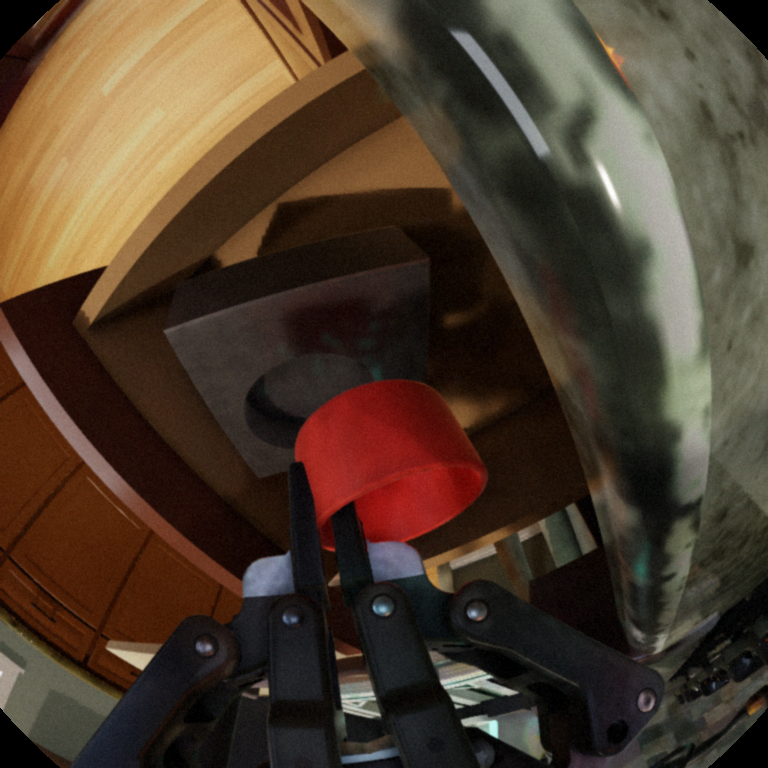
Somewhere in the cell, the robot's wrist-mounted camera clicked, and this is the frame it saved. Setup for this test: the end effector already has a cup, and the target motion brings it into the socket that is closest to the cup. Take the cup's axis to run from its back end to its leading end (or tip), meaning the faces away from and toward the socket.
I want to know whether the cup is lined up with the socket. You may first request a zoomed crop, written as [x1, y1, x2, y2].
[130, 200, 510, 580]
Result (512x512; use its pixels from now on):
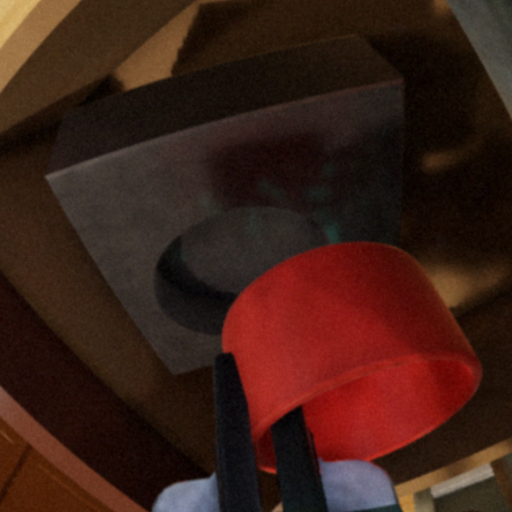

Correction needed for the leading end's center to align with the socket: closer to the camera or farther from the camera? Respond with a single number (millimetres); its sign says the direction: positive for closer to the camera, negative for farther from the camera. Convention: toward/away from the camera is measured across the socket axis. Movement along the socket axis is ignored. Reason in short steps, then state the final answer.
Leading end at (325, 313), socket at (246, 280)
Gap along the axis ≈ 30.8 mm
Pushed straight in, it lands at (293, 229)
Its miss has a component of 34.3 px closer to the camera
Scale that way ≈ 2.32 px/mm
Offset = 34.3 / 2.32 = 14.8 mm
So: -14.8

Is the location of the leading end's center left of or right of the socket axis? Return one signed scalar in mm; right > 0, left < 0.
17.8

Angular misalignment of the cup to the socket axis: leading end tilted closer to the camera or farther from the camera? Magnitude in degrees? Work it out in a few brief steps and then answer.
If it were straight, the cup would be seen about 55° from end-on
It's seen about 56° from end-on
Its back end leans 56 - 55 = 1° farther from the camera, so its leading end points closer to the camera
So: 1° closer

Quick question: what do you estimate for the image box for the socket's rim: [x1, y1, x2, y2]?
[153, 207, 334, 336]

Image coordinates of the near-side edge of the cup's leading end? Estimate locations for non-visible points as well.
(311, 244)

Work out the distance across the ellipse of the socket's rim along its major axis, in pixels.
185

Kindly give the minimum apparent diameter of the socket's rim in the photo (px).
125

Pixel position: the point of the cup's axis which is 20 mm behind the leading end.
(352, 382)

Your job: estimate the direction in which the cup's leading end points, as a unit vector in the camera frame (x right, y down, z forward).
[-0.32, -0.69, 0.65]

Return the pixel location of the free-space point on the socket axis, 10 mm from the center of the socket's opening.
(252, 305)

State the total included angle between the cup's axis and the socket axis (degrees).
0
